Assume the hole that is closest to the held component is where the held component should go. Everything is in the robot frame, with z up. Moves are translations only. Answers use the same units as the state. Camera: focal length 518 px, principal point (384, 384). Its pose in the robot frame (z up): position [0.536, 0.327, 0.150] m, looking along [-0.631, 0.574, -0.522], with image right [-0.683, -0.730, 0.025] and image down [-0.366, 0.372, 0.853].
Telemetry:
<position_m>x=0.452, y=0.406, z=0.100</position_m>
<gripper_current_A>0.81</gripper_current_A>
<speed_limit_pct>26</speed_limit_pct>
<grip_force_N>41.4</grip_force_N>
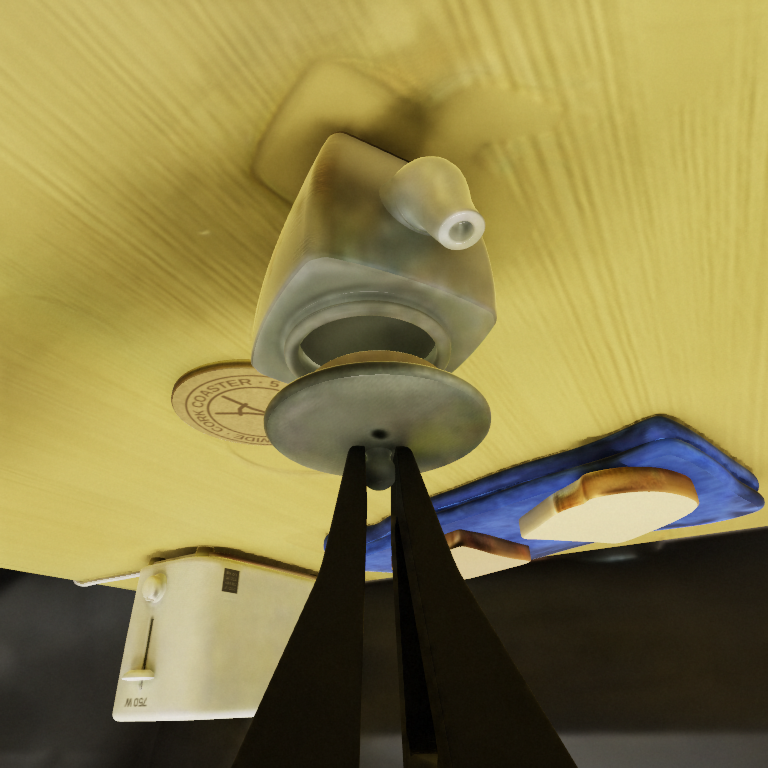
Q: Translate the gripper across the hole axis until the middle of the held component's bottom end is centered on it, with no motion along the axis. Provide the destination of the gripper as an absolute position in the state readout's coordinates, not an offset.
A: x=0.447, y=0.414, z=0.100

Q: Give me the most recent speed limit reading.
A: 26%
